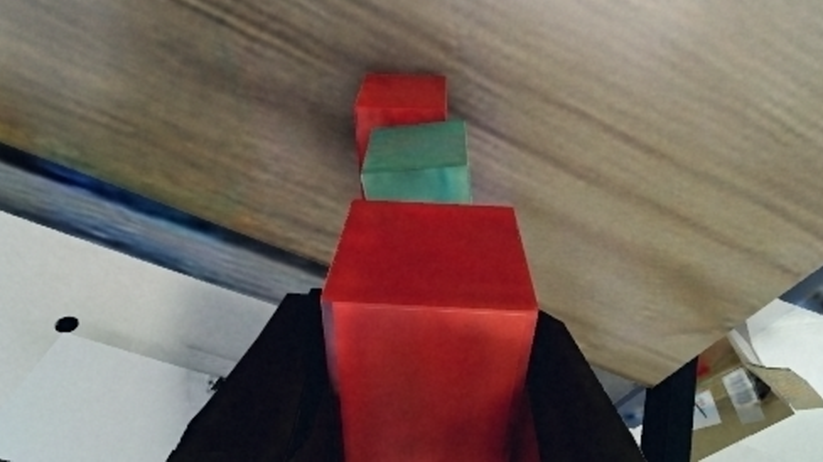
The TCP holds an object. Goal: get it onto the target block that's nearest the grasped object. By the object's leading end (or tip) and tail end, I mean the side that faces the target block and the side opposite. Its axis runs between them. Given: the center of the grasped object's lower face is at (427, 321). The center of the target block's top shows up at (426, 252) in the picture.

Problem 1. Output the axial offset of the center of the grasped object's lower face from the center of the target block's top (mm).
42 mm
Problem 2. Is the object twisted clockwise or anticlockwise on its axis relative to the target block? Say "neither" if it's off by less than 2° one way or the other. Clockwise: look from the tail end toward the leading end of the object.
clockwise
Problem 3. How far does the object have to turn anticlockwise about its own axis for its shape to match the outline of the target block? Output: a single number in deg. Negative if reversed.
9
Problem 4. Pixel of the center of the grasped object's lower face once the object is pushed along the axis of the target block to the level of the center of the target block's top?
(432, 211)
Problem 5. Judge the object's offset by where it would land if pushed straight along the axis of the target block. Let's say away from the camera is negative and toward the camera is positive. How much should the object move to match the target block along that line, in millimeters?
-16 mm
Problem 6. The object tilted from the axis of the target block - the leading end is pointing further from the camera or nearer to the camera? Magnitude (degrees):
further, 8°
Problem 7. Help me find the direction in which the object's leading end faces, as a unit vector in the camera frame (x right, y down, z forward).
[0.03, -0.49, 0.87]
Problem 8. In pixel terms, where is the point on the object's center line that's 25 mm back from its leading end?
(424, 418)
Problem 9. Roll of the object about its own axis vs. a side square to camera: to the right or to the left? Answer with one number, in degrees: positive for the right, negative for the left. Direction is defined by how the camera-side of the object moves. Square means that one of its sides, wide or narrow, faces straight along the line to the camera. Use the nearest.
0
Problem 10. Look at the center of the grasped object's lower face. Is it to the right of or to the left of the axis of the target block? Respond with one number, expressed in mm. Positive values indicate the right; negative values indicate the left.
1
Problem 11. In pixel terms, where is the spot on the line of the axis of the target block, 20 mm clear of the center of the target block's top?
(424, 299)
